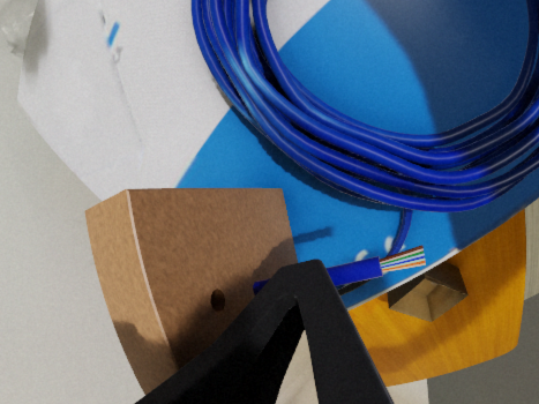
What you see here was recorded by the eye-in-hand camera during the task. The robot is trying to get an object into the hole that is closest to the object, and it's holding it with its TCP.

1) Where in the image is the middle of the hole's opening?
[218, 300]
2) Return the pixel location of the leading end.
[258, 289]
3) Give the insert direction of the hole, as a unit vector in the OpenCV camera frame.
[-0.93, 0.19, 0.32]
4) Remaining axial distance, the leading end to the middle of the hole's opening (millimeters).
11 mm
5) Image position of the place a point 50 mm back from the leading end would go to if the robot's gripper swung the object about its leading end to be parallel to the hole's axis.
[409, 270]
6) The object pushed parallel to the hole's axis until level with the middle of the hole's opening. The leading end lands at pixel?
[232, 291]
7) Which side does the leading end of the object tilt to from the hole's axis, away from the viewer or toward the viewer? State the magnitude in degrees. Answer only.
away, 4 degrees
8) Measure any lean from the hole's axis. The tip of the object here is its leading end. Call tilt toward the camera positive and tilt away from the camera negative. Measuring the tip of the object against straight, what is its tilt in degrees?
-4°
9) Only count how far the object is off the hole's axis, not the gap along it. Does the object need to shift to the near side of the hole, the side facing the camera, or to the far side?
near
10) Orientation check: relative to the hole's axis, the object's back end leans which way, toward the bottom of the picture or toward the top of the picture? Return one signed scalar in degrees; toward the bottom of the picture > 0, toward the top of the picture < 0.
-3
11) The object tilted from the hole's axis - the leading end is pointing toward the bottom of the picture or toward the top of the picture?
down
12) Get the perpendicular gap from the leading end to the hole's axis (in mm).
9 mm
